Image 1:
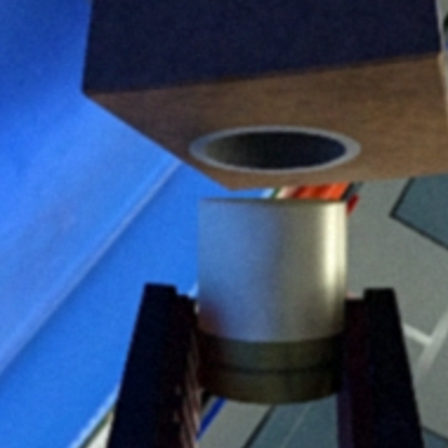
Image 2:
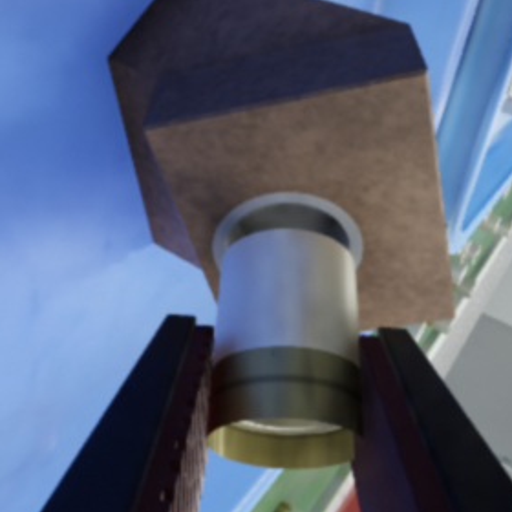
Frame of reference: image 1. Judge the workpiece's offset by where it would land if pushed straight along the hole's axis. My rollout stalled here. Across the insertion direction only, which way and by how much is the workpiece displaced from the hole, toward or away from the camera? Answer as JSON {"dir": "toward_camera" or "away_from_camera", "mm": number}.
{"dir": "toward_camera", "mm": 5.8}
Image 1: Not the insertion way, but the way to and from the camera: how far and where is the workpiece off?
5.8 mm too close to the camera
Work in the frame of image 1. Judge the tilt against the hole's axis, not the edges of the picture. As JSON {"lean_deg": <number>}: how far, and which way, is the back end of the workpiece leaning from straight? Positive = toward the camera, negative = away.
{"lean_deg": -13.6}
